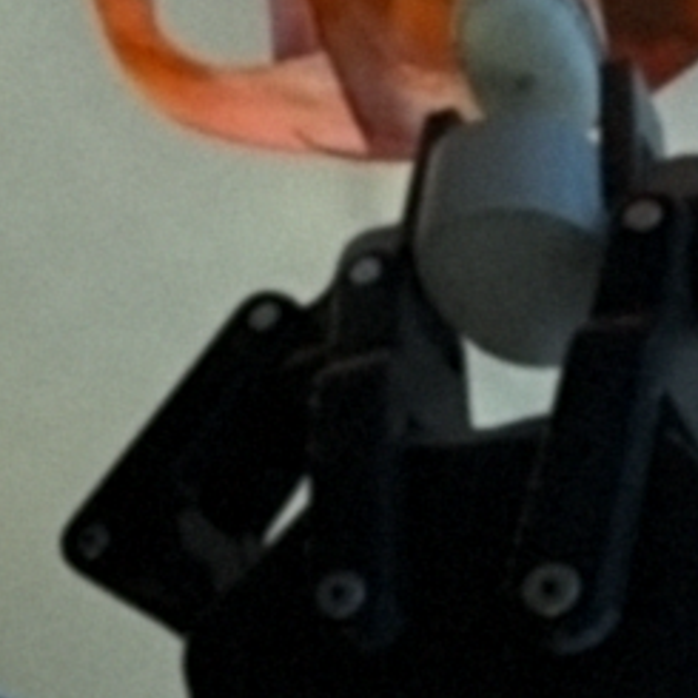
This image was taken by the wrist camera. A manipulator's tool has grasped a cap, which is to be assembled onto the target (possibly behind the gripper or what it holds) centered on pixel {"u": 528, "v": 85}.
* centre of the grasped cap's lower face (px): (534, 205)
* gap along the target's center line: 34.9 mm
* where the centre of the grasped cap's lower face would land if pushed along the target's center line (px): (538, 122)
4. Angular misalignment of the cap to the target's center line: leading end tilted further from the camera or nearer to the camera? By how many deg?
16° nearer
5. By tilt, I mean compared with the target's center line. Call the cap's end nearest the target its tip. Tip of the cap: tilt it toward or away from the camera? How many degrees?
Away, 16°
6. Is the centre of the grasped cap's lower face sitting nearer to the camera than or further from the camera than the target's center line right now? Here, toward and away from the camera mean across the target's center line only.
further
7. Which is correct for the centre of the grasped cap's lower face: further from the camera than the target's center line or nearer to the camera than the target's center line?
further
